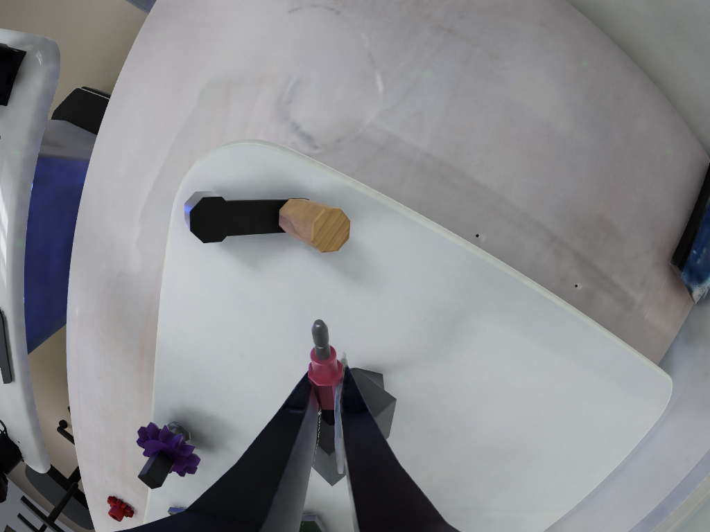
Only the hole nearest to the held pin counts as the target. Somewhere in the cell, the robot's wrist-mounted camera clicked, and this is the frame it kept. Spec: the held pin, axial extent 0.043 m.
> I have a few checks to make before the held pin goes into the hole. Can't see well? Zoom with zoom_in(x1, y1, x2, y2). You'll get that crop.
zoom_in(230, 280, 420, 470)
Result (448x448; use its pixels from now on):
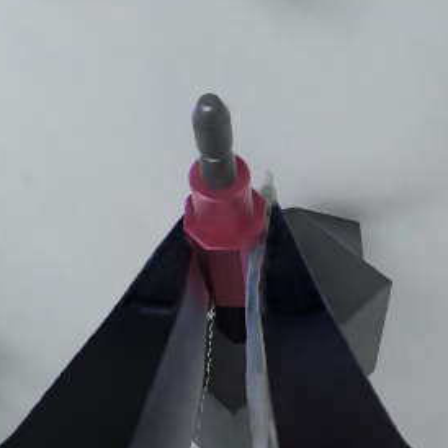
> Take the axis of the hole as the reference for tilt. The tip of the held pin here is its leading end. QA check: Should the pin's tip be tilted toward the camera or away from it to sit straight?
The tip should be tilted 11° toward the camera.
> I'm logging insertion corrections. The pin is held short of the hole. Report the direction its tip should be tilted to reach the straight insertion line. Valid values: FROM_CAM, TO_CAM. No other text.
TO_CAM
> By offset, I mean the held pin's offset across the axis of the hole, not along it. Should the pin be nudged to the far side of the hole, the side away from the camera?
Yes
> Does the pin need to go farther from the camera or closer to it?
Farther from the camera, by 2.6 mm.
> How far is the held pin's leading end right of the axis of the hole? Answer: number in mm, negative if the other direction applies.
-2.3
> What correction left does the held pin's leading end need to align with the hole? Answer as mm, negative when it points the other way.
-2.3
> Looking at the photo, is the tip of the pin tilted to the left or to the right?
To the right.
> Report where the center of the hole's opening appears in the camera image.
(251, 310)
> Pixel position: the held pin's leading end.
(234, 275)
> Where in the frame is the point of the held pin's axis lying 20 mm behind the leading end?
(224, 210)
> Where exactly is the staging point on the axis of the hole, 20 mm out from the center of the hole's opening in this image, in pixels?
(248, 235)
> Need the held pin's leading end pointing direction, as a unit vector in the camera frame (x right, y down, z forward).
[0.00, 0.72, 0.70]
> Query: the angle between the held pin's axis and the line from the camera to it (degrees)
24
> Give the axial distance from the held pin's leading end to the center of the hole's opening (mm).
14.0
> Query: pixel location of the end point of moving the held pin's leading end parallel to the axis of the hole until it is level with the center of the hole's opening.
(237, 325)
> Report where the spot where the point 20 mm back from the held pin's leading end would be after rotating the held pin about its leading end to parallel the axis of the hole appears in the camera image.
(228, 184)
